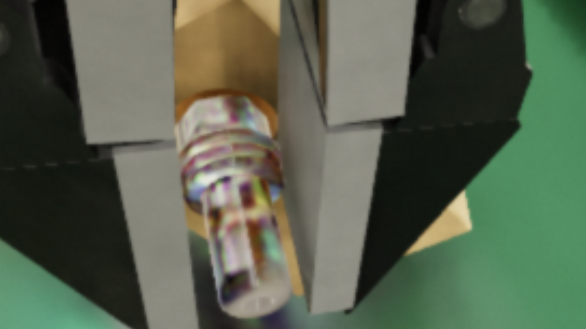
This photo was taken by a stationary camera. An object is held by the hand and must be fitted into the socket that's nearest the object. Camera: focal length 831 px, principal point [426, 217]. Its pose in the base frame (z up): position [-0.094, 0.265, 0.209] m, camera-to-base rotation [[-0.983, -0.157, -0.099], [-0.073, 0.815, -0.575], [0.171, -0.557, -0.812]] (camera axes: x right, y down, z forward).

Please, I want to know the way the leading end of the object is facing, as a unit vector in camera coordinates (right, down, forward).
[-0.28, -0.84, 0.47]

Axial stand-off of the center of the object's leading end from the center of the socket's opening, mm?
3.5 mm

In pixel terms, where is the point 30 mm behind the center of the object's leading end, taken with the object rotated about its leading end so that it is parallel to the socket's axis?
[220, 296]

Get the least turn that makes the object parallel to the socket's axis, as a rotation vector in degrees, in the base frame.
[2, 1, -9]

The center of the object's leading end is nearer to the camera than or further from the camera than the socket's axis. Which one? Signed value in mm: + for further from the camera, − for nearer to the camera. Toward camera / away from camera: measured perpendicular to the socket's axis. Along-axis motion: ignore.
-5.1

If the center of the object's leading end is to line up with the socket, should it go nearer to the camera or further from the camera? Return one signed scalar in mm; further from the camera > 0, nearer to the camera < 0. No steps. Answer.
5.1

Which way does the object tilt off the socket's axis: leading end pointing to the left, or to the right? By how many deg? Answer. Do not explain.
left, 9 degrees

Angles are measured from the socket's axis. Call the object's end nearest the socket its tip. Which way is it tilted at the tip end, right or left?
left

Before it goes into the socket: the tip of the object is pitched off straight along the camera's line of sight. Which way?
Toward the lens

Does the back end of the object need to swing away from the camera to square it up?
No

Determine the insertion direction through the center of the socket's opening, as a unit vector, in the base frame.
[0.21, -0.98, 0.00]

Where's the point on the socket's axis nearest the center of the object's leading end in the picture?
[225, 141]

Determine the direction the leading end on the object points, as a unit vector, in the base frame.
[0.36, -0.93, 0.04]

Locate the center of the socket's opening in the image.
[225, 123]

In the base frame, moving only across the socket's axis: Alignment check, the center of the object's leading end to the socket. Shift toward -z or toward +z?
-z

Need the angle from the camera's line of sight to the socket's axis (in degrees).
50 degrees

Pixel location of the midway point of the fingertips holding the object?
[240, 238]

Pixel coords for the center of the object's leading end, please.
[220, 119]

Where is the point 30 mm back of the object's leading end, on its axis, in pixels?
[257, 297]

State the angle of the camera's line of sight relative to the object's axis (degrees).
52 degrees
